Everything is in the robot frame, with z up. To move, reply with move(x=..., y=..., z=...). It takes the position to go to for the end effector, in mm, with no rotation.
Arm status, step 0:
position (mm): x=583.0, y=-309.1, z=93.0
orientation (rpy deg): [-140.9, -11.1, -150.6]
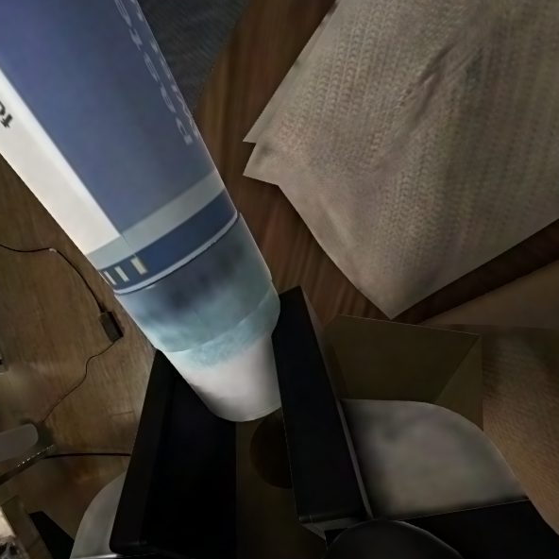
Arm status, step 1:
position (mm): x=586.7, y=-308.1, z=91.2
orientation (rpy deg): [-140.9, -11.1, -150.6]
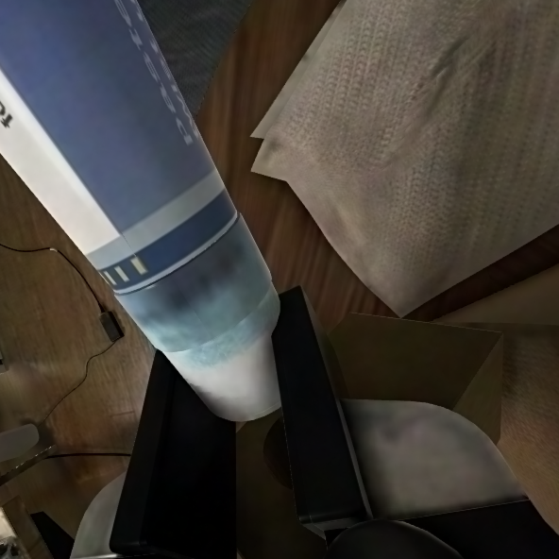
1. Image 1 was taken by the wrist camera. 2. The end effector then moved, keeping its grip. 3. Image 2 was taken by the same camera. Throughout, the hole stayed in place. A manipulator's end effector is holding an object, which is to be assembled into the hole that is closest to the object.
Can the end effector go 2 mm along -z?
move(x=586.7, y=-308.1, z=89.2)

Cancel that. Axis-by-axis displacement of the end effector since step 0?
x=3.7, y=1.0, z=-1.8

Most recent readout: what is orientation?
[-140.9, -11.1, -150.6]
